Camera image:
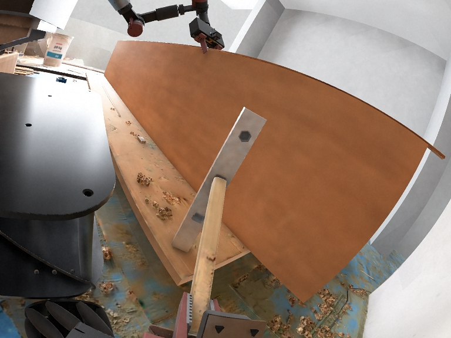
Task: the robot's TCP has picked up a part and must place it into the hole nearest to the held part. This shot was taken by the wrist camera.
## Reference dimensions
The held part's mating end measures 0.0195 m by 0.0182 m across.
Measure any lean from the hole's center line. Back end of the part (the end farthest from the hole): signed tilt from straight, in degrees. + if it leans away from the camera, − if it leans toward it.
12°
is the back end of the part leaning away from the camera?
yes
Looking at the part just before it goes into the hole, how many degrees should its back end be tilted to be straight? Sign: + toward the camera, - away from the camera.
+12°
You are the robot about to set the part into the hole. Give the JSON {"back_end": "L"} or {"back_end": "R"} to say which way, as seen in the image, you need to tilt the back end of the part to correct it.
{"back_end": "R"}
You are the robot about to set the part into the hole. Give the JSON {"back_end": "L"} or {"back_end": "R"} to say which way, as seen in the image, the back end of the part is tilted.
{"back_end": "L"}
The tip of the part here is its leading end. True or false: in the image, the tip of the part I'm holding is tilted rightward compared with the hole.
True
